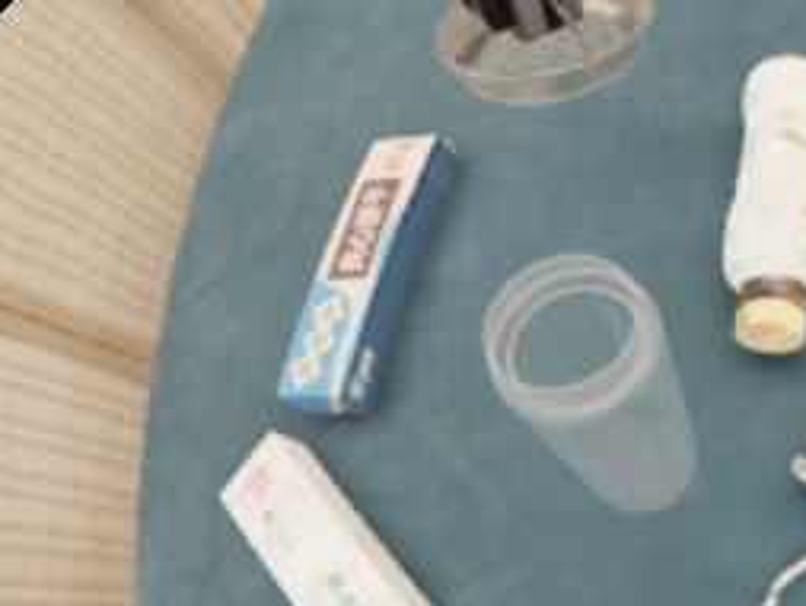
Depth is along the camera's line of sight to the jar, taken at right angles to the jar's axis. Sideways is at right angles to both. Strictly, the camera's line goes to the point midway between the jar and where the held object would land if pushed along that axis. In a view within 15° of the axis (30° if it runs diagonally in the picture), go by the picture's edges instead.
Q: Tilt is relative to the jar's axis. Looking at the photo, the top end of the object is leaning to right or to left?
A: right
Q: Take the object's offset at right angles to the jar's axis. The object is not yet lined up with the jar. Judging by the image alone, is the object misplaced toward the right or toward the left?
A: Toward the right
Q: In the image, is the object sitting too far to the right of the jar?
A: Yes
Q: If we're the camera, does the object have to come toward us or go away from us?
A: toward us
